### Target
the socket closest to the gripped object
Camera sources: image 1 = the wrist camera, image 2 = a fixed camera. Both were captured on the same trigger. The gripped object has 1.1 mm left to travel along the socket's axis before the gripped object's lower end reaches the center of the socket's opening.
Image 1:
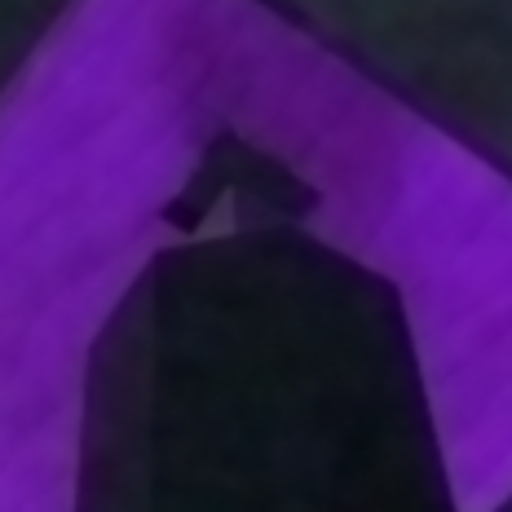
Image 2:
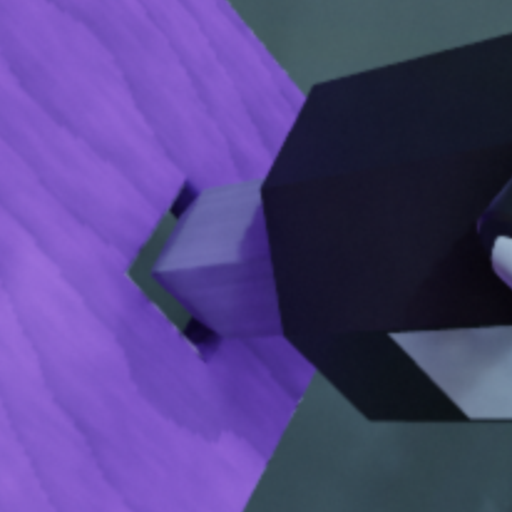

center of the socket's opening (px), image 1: x=240, y=205
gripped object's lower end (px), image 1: x=243, y=227
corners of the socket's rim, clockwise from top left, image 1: x=229, y=130, x=324, y=194, x=251, y=275, x=157, y=216
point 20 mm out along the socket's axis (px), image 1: x=250, y=321
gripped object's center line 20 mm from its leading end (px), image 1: x=252, y=340
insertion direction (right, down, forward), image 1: [-0.11, -0.46, 0.88]
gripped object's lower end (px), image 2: x=188, y=267
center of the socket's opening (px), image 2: x=196, y=267
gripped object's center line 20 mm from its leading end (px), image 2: x=345, y=246
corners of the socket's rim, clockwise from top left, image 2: x=188, y=181, x=260, y=263, x=205, y=356, x=127, y=272
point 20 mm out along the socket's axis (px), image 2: x=347, y=246
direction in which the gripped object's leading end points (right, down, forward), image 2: [-0.66, 0.22, 0.72]
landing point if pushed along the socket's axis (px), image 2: x=181, y=268
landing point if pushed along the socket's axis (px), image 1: x=242, y=222
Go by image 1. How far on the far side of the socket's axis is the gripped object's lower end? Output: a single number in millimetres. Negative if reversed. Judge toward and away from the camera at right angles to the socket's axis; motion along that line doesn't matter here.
2
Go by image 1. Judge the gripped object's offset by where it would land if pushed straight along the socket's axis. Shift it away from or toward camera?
Toward
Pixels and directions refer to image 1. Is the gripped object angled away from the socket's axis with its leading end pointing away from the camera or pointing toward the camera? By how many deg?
2° away
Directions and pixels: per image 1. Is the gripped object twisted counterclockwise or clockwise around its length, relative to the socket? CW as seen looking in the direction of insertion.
counterclockwise
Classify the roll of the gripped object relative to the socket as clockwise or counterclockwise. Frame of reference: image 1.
counterclockwise
